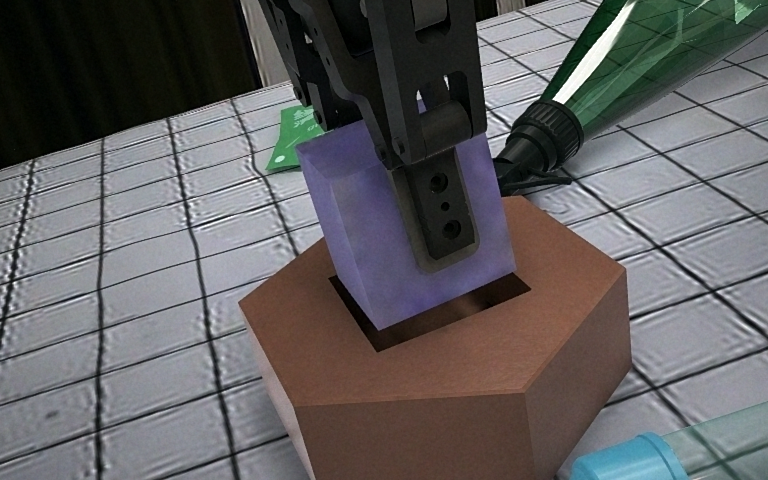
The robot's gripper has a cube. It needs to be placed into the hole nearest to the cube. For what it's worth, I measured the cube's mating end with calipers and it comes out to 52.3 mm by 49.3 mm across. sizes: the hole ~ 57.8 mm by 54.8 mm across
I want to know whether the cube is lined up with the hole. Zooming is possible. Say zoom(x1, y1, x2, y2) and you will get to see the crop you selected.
zoom(200, 140, 540, 480)
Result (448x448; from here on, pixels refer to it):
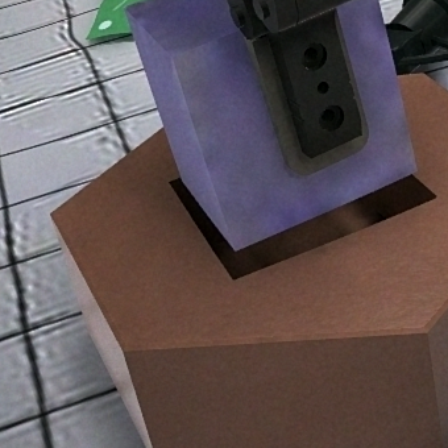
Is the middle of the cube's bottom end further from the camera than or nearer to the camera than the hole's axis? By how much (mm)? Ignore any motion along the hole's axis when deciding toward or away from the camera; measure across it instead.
0.1 mm further
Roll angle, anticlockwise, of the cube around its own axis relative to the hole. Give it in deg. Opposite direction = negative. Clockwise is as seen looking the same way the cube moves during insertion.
-0.4
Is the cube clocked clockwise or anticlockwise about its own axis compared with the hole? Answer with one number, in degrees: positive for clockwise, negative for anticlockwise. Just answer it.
+0.4
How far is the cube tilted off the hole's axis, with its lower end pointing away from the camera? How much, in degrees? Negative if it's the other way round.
-4.9
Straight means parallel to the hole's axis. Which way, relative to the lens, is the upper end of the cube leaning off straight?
Away from the lens
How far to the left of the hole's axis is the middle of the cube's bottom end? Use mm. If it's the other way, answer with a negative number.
0.0
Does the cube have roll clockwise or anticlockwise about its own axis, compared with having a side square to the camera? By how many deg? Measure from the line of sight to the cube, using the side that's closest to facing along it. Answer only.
16.0 deg anticlockwise
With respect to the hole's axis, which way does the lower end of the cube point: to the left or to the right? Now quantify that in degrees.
4.4 deg right
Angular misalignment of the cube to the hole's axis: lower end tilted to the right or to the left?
Right
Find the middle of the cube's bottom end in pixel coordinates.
(291, 177)
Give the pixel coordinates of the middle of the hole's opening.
(293, 190)
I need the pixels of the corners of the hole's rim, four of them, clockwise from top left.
(162, 183), (342, 115), (439, 197), (234, 281)
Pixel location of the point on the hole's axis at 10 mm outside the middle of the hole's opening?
(287, 159)
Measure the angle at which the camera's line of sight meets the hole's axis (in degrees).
57.4
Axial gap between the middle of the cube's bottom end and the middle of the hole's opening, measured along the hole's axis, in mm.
4.2 mm
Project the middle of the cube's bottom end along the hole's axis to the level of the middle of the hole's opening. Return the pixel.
(293, 190)
